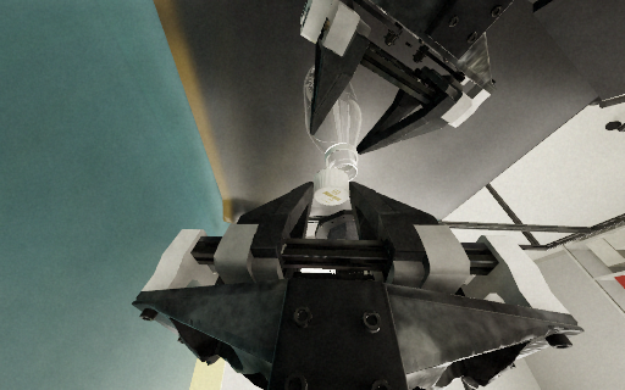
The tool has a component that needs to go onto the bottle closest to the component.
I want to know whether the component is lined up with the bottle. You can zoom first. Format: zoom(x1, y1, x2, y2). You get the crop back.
zoom(270, 100, 400, 230)
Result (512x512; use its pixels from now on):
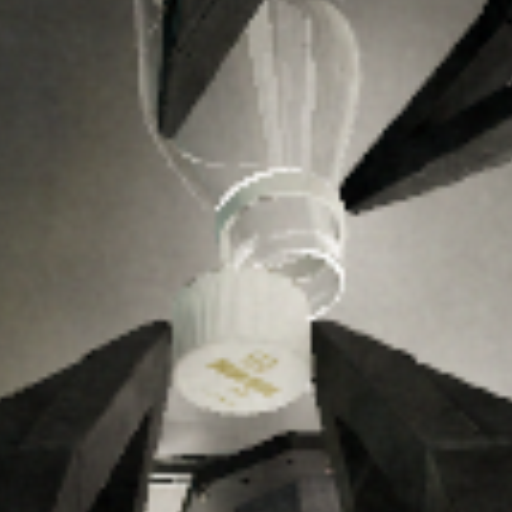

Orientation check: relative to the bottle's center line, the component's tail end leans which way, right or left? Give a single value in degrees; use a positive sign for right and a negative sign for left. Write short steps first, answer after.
Leading end at (240, 311)
10 mm back along its center line: (240, 347)
If it were straight, that would be at (245, 345)
The difference has a component of 5.0 px left
At about 4.66 px/mm, that's 5.0 / 4.66 = 1.1 mm
Its tail end leans asin(1.1 / 10) = 6° that way, so its leading end points right
Answer: -6
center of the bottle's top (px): (291, 289)
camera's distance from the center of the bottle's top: 17.5 cm
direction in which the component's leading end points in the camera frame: [0.05, -0.83, 0.56]
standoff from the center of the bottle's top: 5.0 mm
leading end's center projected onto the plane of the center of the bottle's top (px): (238, 295)
